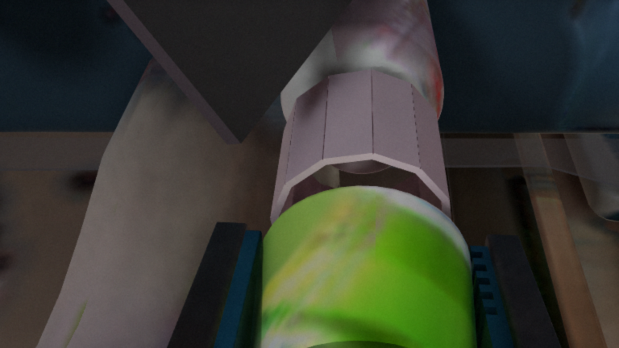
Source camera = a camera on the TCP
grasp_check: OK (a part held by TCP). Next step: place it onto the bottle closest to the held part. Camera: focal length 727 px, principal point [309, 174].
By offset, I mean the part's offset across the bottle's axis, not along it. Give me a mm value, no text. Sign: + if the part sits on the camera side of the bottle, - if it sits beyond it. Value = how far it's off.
-8
